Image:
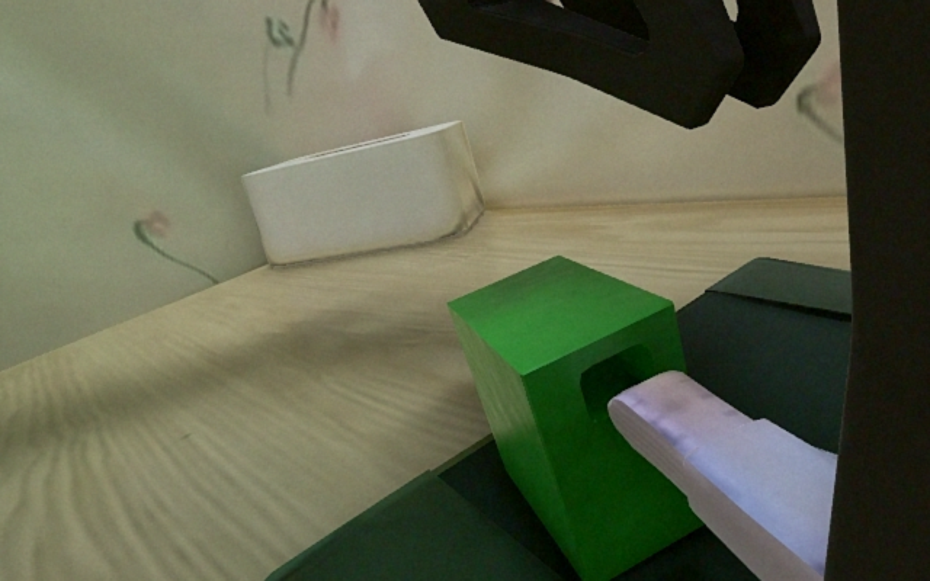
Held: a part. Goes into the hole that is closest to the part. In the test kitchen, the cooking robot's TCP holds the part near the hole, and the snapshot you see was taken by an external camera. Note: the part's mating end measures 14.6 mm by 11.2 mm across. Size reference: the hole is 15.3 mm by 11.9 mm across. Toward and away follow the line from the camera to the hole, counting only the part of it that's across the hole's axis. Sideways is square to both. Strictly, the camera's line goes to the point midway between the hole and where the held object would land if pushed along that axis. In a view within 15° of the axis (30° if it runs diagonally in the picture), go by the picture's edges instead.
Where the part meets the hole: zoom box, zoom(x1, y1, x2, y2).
zoom(530, 190, 880, 540)
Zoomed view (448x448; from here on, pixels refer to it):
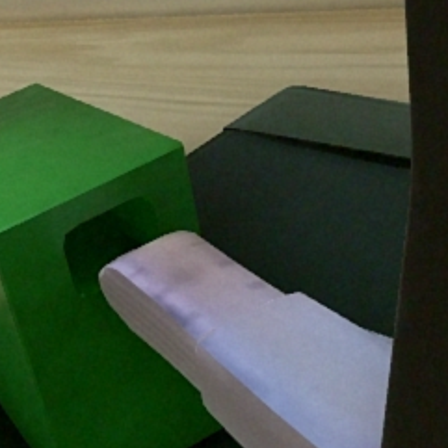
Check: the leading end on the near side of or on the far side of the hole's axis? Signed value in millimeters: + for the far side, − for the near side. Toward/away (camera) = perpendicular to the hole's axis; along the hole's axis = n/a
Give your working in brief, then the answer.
Leading end at [139, 263], hole at [114, 246]
Gap along the axis ≈ 5.4 mm
Pushed straight in, it lands at [117, 247]
Its miss has a component of 3.2 px to the far side
Scale that way ≈ 5.4 px/mm
Offset = 3.2 / 5.4 = 0.6 mm
Answer: 0.6
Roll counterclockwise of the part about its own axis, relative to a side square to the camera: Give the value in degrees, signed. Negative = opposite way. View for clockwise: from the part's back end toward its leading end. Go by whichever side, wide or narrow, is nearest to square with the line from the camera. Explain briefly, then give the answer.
Across its leading end, its midline runs from [98, 283] to [180, 244]
Square to the camera, that would run from [110, 300] to [170, 226]
So it's rolled about 32° clockwise
Answer: -32
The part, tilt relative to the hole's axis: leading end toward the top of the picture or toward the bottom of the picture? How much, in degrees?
2° up
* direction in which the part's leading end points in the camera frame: [-0.30, -0.28, 0.91]
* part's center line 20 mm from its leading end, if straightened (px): [249, 341]
